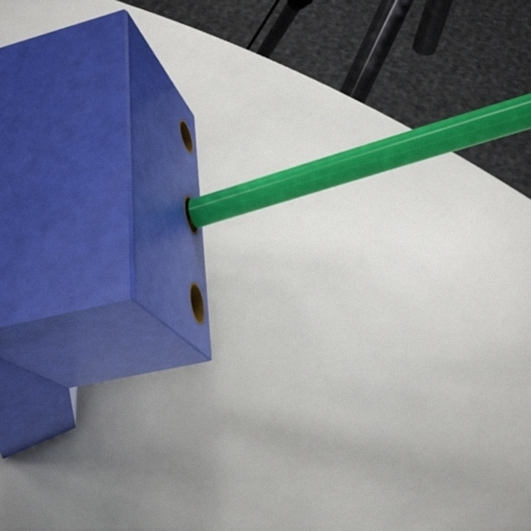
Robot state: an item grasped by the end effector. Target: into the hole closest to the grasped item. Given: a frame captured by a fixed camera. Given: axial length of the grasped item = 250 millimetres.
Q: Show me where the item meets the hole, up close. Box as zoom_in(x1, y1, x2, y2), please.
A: zoom_in(170, 160, 290, 280)
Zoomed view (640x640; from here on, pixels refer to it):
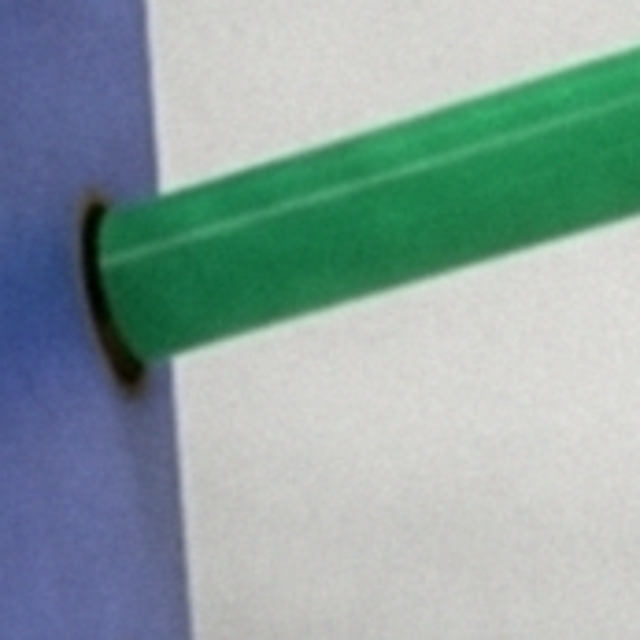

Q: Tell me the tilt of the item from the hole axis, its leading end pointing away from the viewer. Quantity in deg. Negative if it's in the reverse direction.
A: 4

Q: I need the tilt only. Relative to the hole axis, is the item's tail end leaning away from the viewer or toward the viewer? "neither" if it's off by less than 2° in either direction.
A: toward

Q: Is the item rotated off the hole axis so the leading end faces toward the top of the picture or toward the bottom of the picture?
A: down

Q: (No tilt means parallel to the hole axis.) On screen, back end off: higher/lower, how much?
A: Higher, 3°

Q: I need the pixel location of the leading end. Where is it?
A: (132, 286)

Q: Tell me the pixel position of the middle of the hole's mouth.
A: (114, 294)

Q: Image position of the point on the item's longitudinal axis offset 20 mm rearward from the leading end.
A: (484, 183)

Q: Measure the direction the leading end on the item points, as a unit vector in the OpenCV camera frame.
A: [-0.93, 0.24, 0.28]

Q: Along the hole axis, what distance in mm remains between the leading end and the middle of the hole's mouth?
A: 1 mm

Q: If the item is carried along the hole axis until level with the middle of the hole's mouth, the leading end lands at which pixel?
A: (113, 291)
